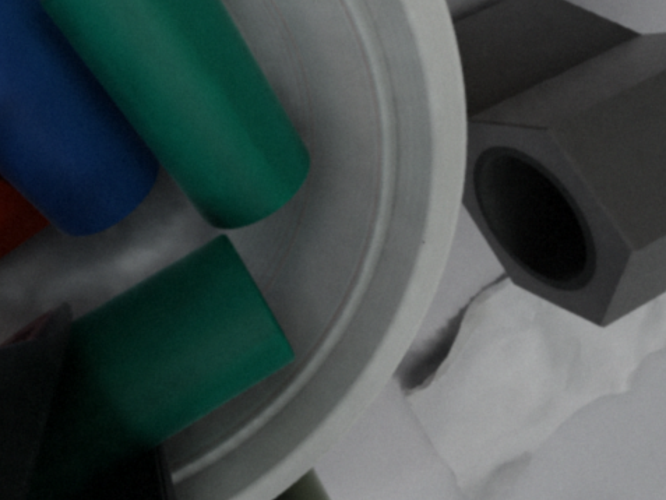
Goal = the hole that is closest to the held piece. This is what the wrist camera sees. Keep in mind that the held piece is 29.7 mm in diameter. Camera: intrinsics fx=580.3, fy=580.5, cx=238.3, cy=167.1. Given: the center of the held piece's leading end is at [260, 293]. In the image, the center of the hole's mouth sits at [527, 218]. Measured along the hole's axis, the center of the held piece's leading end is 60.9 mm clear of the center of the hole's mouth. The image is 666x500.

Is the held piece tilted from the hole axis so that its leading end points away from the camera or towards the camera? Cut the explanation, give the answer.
towards
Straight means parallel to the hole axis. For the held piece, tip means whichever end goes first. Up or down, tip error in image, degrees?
Up 3.7°
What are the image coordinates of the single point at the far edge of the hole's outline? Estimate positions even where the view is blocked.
[496, 231]
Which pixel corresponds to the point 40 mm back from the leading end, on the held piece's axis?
[89, 395]
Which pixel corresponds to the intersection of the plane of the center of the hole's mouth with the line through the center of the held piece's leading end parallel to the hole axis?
[500, 172]
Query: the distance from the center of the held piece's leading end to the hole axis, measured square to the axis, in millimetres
11.6 mm
